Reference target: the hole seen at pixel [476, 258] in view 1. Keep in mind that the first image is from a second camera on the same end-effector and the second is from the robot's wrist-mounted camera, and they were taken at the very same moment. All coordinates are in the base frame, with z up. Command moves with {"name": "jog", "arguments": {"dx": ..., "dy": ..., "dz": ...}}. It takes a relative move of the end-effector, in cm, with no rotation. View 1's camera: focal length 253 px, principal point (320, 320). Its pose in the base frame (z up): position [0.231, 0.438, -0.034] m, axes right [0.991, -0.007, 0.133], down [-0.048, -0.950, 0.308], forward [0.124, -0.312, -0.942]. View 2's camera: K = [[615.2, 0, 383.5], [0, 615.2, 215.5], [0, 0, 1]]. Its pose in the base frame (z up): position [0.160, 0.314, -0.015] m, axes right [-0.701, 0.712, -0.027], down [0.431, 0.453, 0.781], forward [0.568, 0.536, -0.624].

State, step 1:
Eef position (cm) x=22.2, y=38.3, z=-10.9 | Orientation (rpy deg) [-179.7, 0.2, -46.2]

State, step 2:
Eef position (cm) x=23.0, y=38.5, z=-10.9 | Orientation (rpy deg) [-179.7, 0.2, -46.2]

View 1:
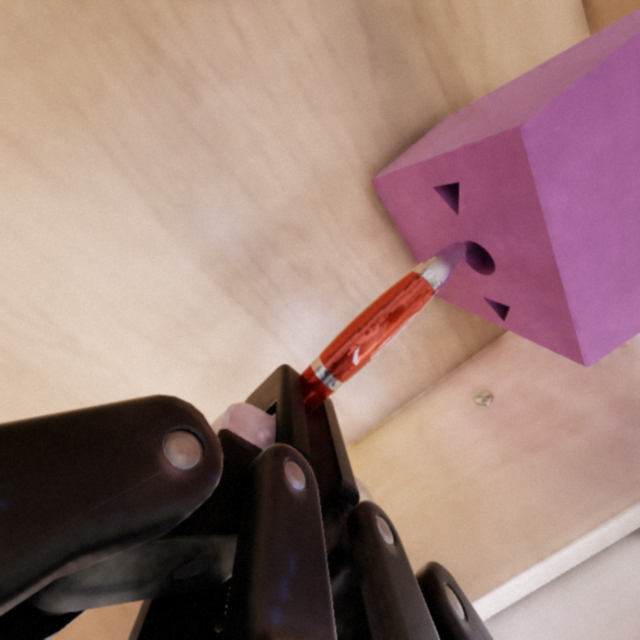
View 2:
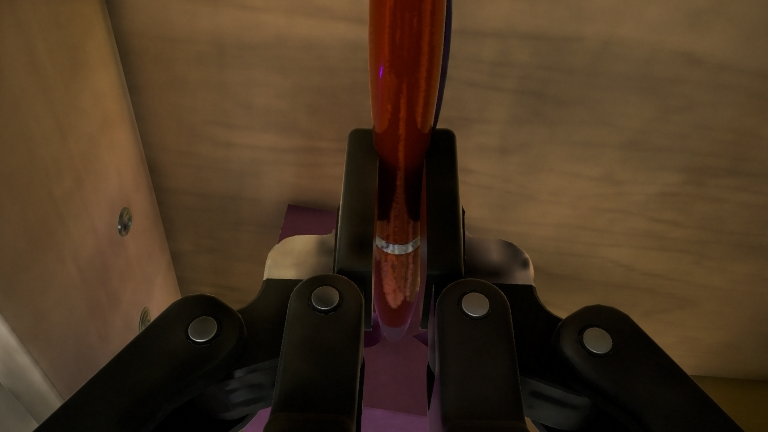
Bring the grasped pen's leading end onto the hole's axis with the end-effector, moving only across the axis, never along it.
{"name": "jog", "arguments": {"dx": 0.5, "dy": -0.7, "dz": -0.5}}

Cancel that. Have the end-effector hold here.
{"name": "jog", "arguments": {"dx": 0.0, "dy": 0.0, "dz": 0.0}}
